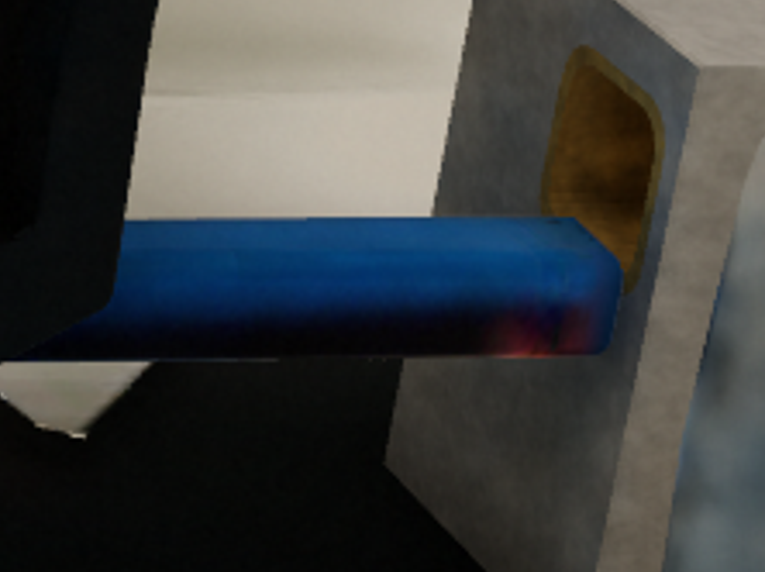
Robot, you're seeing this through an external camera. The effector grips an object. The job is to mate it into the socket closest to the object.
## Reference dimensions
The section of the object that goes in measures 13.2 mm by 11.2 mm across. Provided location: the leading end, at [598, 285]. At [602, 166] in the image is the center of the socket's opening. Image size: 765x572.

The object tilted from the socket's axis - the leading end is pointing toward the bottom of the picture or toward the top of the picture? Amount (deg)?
Up, 0.1°
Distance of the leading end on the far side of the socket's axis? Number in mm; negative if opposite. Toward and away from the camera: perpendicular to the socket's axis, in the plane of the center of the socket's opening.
-0.5
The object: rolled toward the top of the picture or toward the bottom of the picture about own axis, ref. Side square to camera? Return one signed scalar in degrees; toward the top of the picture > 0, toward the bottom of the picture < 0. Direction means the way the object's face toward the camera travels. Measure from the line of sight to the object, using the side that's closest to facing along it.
-23.5
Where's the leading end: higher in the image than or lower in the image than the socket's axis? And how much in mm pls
Lower, 11.8 mm
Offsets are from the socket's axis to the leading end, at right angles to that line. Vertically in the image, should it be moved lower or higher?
Higher
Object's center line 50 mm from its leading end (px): [139, 289]
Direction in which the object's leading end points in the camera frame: [0.89, 0.01, 0.45]
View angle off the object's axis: 60.5°
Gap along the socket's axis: 0.7 mm
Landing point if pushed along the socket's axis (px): [605, 285]
